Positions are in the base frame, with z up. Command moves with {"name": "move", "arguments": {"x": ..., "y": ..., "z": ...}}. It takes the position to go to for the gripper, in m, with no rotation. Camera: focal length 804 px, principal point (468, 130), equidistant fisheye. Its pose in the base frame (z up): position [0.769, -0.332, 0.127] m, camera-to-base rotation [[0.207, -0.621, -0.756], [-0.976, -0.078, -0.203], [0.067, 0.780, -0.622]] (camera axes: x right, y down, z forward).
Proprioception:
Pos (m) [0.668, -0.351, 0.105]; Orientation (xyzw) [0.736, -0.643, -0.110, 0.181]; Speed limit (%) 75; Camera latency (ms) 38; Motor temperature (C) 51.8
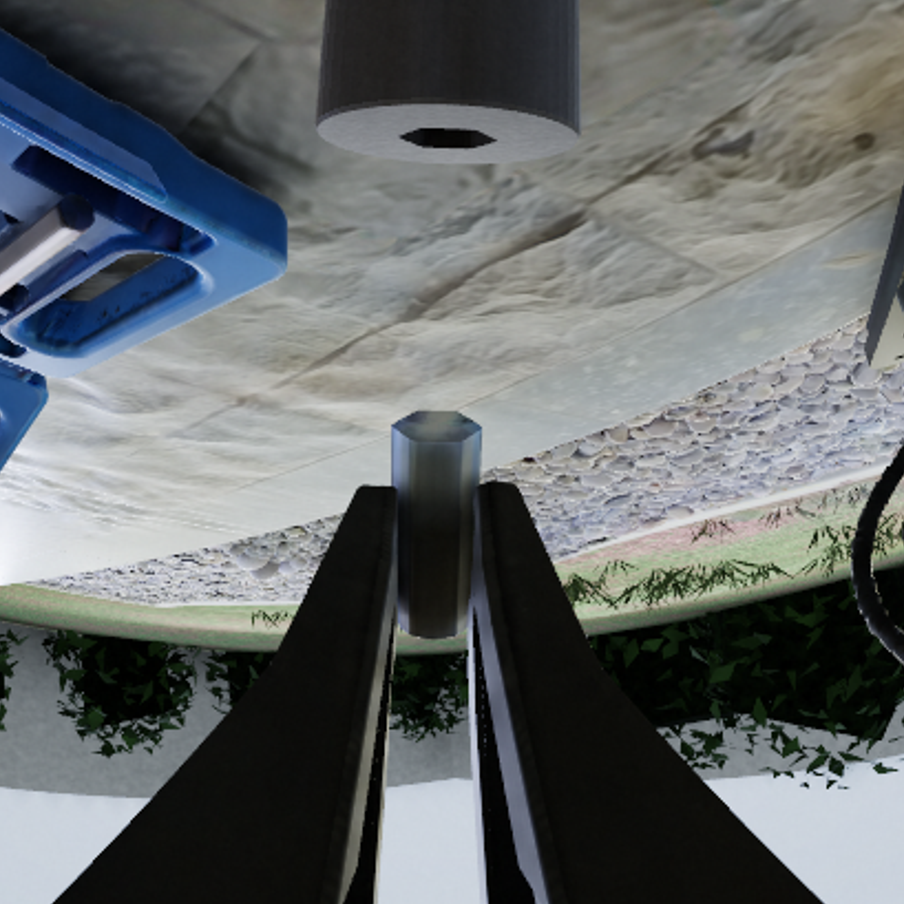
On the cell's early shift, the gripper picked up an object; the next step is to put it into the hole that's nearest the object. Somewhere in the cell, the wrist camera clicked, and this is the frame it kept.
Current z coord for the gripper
0.105

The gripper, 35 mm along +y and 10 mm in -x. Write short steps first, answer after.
Now at [0.668, -0.351, 0.105]
Move by [-0.010, 0.035, 0.000]
x: 0.668 - 0.010 = 0.658
y: -0.351 + 0.035 = -0.316
z: 0.105 + 0.000 = 0.105
Final answer: {"name": "move", "arguments": {"x": 0.658, "y": -0.316, "z": 0.105}}
